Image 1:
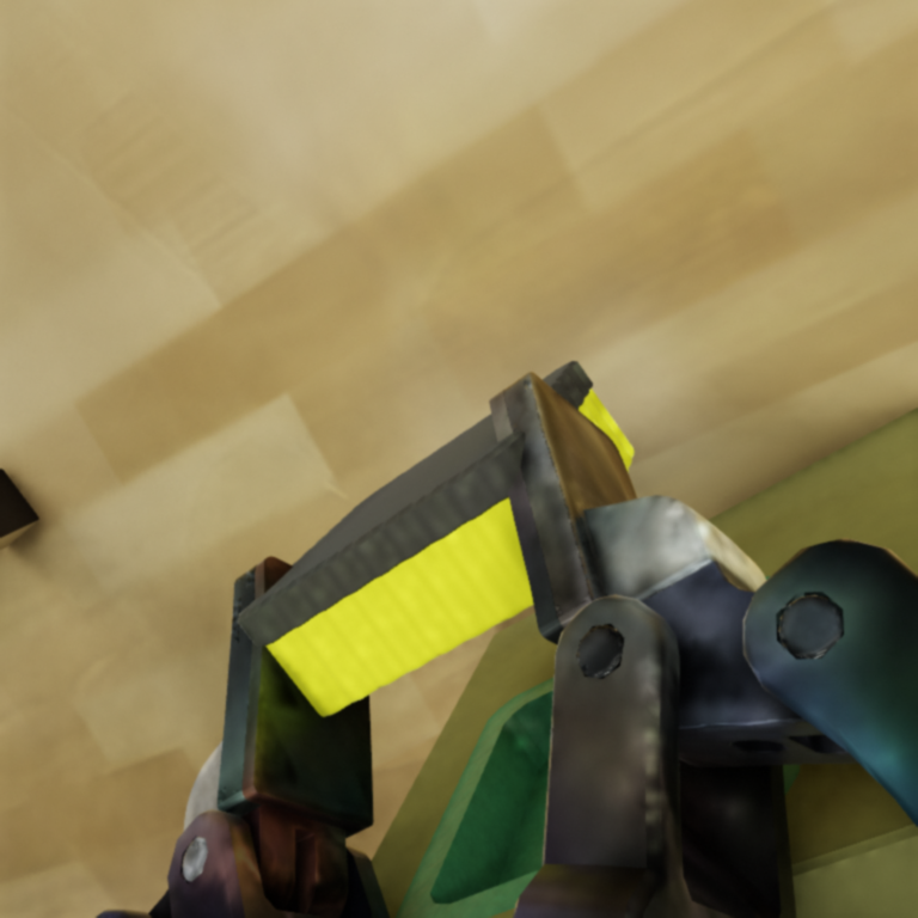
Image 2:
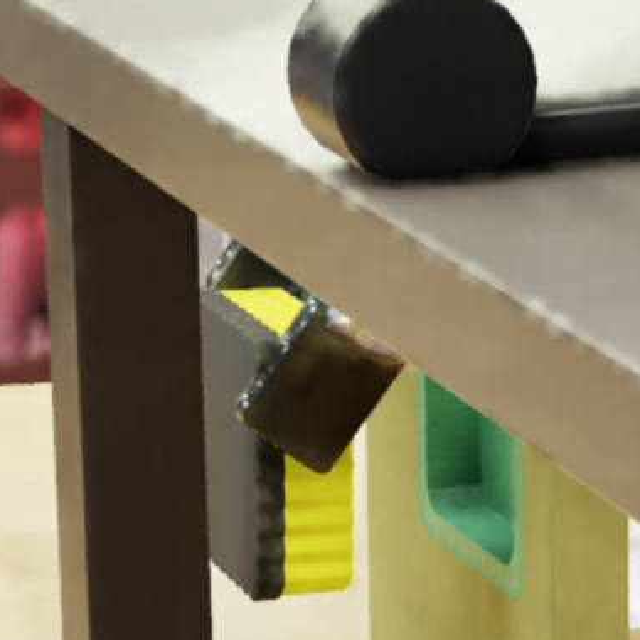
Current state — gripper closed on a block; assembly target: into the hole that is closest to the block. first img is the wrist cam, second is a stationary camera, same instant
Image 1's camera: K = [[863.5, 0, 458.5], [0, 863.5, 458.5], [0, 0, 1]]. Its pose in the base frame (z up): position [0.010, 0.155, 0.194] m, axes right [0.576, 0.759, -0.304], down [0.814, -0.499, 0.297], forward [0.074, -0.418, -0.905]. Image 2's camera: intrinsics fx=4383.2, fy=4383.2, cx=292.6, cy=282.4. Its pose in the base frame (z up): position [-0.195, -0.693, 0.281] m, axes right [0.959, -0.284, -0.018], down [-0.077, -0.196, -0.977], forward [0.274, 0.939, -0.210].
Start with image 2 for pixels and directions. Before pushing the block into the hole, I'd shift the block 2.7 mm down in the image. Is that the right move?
No. That move goes the wrong way. Move the block 2.7 mm up in the image. Then push it straight in.

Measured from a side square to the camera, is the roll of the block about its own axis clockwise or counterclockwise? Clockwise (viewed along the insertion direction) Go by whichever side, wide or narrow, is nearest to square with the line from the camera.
Clockwise

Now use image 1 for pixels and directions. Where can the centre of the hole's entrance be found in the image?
(600, 739)

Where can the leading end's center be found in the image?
(488, 576)

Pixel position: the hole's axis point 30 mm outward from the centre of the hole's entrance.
(491, 586)

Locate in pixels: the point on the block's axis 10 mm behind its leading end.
(451, 525)

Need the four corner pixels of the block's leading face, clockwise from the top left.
(419, 578), (640, 446), (600, 572), (305, 732)

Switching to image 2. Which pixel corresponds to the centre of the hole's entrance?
(467, 408)

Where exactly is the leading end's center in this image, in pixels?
(315, 436)

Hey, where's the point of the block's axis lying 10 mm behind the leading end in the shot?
(266, 439)

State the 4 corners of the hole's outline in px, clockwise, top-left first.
(423, 252), (510, 303), (513, 572), (427, 506)

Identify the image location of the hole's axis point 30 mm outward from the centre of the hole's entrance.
(319, 421)

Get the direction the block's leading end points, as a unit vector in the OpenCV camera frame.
[0.96, -0.05, 0.28]

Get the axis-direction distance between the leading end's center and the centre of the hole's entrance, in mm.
31.1

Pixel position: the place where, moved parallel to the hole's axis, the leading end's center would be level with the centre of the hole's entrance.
(469, 422)

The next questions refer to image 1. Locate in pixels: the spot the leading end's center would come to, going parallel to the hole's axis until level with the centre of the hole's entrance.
(599, 732)

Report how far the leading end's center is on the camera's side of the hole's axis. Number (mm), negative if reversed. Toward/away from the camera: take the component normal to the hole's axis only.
-2.7

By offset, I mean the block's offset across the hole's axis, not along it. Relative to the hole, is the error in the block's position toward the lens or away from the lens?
Away from the lens
